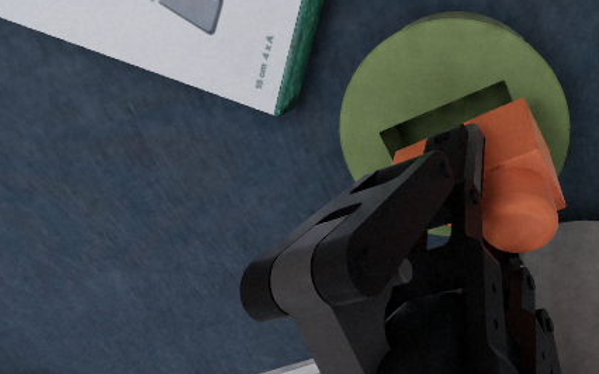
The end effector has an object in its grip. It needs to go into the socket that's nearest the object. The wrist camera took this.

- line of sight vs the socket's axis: 20 degrees
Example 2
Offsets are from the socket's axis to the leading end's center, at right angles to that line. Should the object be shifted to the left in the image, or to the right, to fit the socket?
It should be shifted to the left.
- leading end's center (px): (471, 150)
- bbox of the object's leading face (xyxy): [393, 96, 549, 197]
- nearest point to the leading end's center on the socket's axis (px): (452, 147)
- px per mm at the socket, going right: 2.1
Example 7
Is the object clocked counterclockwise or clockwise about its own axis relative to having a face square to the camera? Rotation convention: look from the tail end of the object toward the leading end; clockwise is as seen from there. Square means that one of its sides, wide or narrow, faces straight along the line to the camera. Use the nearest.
counterclockwise
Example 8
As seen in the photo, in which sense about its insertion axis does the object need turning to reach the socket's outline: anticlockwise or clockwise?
clockwise
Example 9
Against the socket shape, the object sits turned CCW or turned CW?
CCW
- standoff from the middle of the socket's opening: 14.2 mm
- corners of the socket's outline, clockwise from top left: (378, 132), (504, 79), (529, 142), (408, 189)
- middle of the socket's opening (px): (453, 137)
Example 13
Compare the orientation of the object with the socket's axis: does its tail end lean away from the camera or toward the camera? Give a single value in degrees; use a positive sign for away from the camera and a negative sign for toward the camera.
14
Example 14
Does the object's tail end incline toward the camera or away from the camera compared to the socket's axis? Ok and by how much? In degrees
away, 14 degrees
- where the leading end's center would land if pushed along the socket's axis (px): (471, 140)
